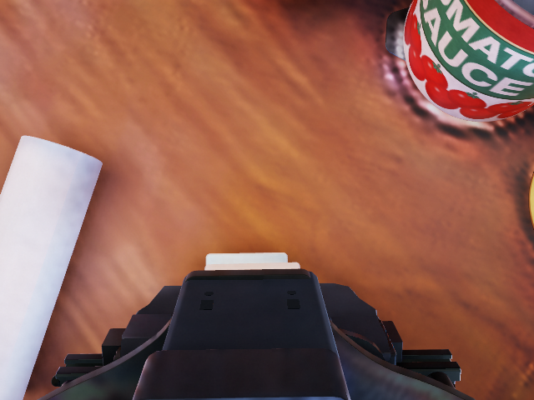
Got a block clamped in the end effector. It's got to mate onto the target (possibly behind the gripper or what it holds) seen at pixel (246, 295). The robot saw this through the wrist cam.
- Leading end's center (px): [253, 303]
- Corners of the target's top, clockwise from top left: [205, 253], [287, 252], [289, 337], [205, 338]
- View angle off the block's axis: 24 degrees
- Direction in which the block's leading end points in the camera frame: [-0.02, -0.24, 0.97]
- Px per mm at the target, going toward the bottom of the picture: 2.8
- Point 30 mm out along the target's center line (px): [244, 298]

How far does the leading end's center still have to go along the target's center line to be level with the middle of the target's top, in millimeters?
Can't tell exactly when looking along the axis: roughly 0 to 16 mm. A look from the side would settle it.
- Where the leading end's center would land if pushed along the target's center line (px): [253, 302]

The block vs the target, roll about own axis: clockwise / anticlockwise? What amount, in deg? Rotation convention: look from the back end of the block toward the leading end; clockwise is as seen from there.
1 degree anticlockwise

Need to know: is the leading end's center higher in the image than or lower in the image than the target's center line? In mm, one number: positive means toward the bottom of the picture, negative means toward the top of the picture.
2.5

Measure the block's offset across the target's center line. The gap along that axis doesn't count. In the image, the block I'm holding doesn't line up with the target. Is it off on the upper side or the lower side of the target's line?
lower

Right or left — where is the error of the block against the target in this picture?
Right

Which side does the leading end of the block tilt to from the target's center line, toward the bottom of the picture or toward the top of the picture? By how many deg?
Can't tell exactly from this view: probably between 47 degrees up and 20 degrees down. A closer look or another angle would help.
